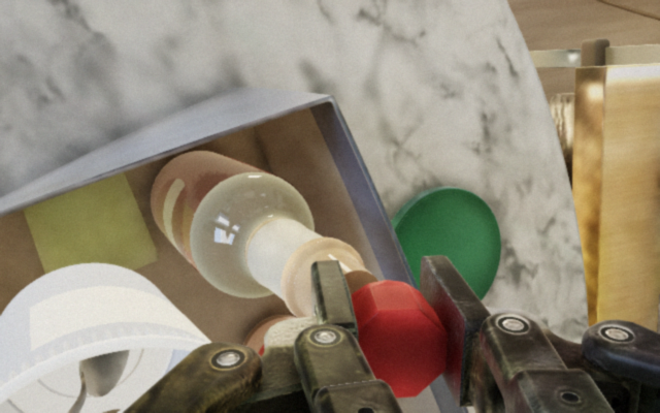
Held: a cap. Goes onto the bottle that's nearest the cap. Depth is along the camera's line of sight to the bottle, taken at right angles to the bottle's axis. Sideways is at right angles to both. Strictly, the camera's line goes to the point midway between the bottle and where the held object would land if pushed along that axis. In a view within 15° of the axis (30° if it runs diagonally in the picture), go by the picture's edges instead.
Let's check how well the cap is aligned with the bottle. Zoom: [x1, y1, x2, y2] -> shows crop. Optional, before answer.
[290, 220, 460, 390]
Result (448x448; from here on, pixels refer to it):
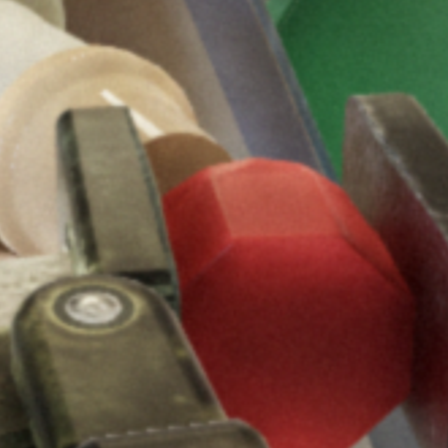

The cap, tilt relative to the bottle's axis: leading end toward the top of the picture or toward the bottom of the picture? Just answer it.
up

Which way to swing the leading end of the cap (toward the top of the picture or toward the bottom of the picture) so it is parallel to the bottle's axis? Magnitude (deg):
down, 18°

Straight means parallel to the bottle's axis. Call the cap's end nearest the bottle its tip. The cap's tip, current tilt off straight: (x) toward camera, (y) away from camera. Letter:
y

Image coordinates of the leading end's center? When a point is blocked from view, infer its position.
[250, 272]

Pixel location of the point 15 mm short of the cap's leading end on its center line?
[284, 358]

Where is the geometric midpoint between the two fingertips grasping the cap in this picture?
[229, 187]

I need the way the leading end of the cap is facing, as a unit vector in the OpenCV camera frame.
[-0.11, -0.32, 0.94]

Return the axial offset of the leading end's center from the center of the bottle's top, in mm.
16.2 mm

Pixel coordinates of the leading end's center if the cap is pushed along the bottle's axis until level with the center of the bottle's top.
[171, 220]

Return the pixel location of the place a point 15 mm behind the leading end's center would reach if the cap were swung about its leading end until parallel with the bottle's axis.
[337, 329]

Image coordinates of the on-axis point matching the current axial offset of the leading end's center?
[251, 267]
